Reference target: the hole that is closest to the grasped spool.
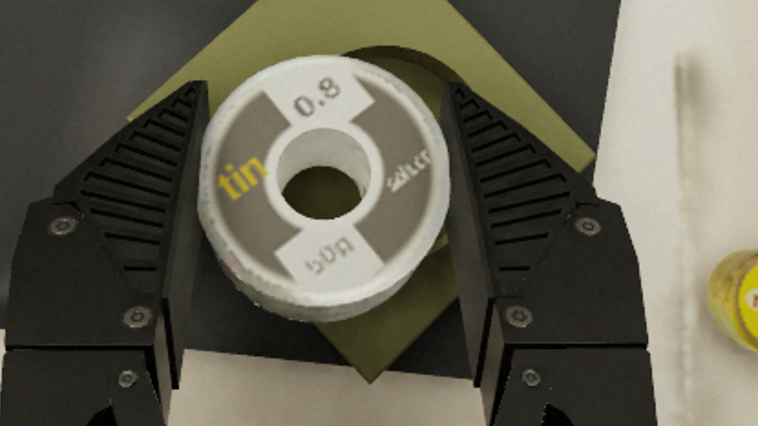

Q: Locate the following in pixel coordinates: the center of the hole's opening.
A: (384,152)
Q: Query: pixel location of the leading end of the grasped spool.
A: (320,206)
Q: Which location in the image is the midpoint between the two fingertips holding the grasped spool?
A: (324,118)
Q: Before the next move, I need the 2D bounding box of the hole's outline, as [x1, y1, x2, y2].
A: [275, 45, 492, 264]
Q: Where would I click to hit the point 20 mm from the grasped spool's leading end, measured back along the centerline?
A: (324,185)
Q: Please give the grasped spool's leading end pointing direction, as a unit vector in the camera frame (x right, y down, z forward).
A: [-0.06, 0.39, 0.92]
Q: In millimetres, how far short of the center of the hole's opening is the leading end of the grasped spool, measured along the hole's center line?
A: Hard to tell from nearly end-on: probably 0 to 19 mm. A look from the side would settle it.
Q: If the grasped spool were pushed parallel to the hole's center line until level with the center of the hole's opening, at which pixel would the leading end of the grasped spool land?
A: (319,206)
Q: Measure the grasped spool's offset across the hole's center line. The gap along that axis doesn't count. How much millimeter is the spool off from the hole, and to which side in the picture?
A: 17.2 mm to the left
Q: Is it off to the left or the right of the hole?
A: left
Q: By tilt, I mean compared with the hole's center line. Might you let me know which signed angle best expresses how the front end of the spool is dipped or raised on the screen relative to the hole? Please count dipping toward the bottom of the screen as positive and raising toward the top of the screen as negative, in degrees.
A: +13.0°
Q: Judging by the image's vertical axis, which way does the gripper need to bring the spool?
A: Up
